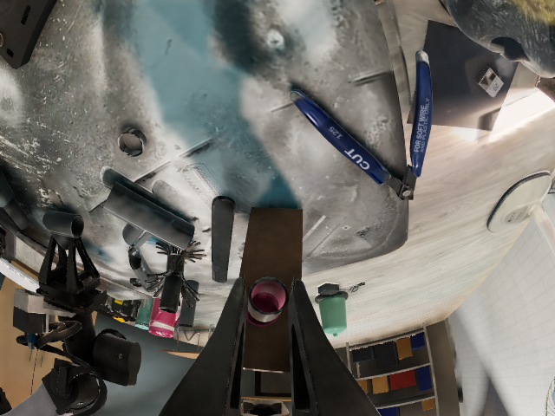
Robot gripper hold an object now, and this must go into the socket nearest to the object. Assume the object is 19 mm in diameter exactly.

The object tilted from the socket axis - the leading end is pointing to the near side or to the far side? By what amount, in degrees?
8° to the far side
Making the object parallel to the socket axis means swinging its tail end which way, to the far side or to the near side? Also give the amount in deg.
8° to the far side
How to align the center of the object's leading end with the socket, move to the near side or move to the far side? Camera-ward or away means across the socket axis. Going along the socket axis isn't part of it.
far side
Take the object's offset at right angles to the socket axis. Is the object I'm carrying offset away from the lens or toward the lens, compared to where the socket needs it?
It's offset toward the lens.
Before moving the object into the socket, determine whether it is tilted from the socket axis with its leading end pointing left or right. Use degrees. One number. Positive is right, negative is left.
-7
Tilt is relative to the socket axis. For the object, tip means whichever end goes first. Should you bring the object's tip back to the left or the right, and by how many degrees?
The right, 7°
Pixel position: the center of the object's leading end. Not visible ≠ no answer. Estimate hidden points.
[264, 305]
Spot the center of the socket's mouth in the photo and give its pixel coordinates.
[261, 308]
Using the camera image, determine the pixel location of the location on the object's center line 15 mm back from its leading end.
[266, 300]
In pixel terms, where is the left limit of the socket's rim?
[245, 312]
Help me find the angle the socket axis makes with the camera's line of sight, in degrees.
17
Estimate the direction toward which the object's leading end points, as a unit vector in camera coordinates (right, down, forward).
[-0.13, 0.57, 0.81]
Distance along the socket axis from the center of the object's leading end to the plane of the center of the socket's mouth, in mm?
26 mm
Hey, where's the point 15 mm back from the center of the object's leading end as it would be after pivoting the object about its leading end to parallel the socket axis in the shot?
[262, 297]
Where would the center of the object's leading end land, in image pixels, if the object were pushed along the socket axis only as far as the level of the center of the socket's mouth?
[267, 317]
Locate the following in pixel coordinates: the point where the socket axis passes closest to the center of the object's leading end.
[258, 296]
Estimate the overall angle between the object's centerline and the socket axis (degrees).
11
